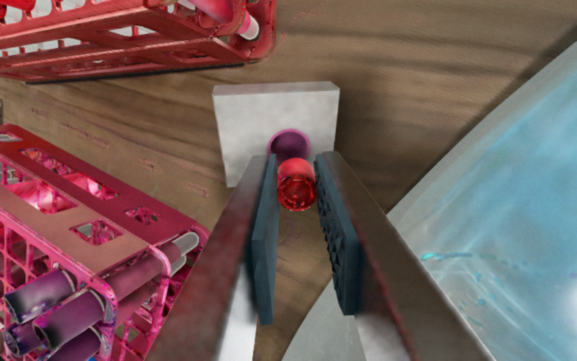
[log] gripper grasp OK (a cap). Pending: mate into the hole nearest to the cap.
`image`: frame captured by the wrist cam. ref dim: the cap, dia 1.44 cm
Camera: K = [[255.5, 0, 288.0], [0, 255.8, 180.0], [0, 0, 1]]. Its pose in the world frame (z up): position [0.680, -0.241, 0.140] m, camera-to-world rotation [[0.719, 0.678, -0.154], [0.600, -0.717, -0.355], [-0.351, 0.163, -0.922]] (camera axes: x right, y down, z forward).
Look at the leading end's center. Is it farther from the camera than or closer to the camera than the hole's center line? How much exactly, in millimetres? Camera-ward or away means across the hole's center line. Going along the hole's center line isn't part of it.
4.0 mm farther
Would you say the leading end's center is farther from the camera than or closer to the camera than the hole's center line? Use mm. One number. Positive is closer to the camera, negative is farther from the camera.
-4.0
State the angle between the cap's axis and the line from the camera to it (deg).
24
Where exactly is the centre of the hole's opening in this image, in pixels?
(288, 149)
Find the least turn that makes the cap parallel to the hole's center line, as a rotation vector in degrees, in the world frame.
[1, 12, 0]
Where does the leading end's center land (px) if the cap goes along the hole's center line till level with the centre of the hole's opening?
(289, 157)
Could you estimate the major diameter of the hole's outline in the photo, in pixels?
38
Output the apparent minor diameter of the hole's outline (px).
34
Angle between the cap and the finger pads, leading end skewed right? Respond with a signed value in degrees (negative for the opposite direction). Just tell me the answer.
0
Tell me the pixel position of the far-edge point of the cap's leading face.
(300, 190)
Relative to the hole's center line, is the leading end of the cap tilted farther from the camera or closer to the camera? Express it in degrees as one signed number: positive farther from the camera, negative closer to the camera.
10
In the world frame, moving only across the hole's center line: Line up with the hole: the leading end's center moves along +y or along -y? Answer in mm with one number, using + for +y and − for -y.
3.1
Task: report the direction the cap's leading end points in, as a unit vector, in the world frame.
[-0.44, -0.01, -0.90]
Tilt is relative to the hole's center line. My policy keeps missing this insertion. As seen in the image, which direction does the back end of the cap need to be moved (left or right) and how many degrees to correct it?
Right, 6 degrees
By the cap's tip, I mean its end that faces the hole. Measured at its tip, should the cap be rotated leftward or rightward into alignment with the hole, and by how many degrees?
Leftward, 6°
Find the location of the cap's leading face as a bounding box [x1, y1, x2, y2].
[277, 157, 313, 190]
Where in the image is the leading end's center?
(295, 174)
